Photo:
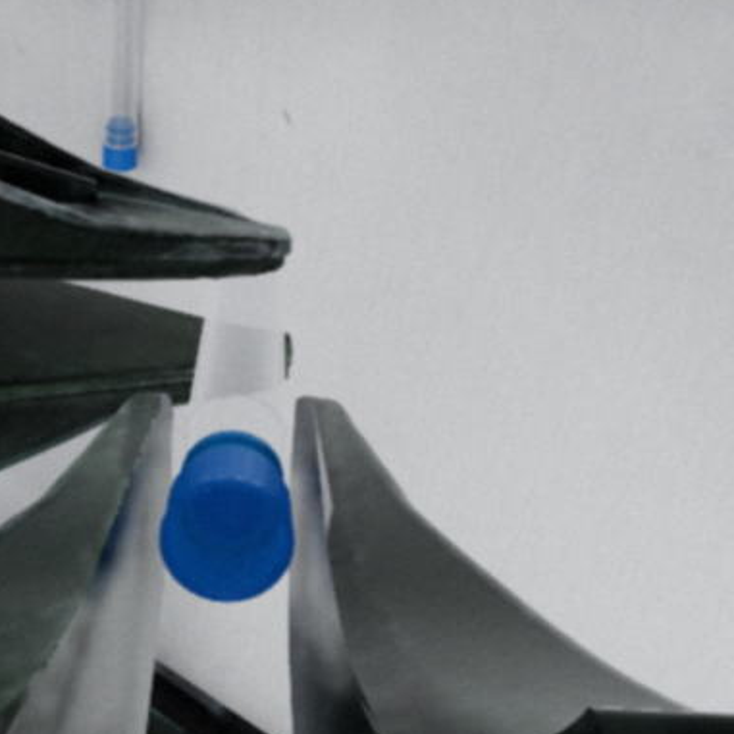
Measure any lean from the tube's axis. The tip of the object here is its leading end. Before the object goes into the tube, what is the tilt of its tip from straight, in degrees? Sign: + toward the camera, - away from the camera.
-4°

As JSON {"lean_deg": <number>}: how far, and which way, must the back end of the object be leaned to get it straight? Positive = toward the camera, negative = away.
{"lean_deg": -4}

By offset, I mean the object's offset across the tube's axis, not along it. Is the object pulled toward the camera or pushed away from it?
pulled

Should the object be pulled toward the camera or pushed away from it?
pushed
